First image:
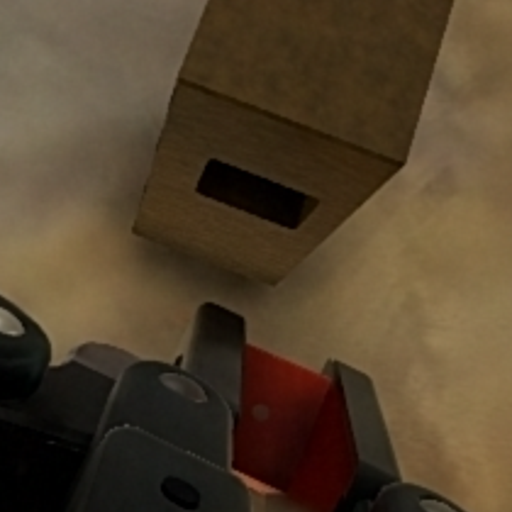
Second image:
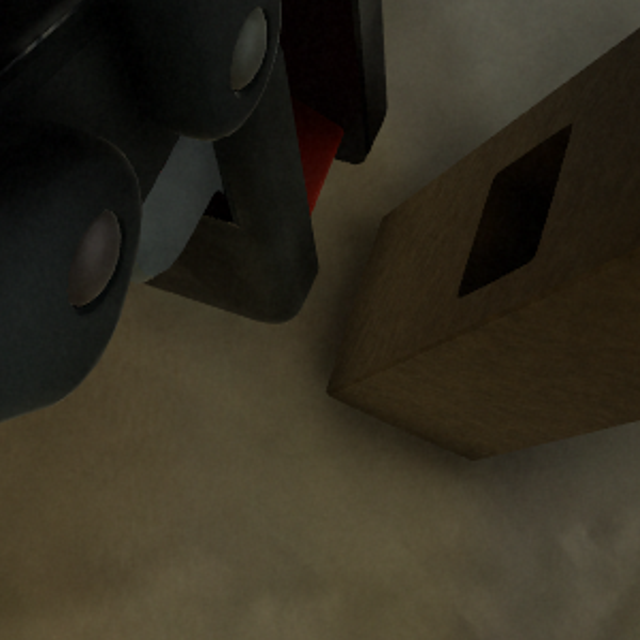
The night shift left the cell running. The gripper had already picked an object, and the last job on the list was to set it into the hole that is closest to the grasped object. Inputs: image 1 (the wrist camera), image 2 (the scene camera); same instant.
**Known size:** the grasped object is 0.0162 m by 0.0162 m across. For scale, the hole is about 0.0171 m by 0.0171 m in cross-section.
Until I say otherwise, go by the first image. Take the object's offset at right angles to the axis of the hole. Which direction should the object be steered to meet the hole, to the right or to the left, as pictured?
It should be steered to the left.

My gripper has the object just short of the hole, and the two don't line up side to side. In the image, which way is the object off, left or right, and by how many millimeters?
Right, 11.5 mm

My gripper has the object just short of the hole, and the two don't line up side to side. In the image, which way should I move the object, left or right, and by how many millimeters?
Left, 11.5 mm

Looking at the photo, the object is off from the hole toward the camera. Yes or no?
No

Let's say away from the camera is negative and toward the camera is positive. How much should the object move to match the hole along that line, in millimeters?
+2.0 mm

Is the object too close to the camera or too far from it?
Too far

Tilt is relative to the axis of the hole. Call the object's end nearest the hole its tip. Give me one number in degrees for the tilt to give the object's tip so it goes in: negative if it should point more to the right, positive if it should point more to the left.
+4°
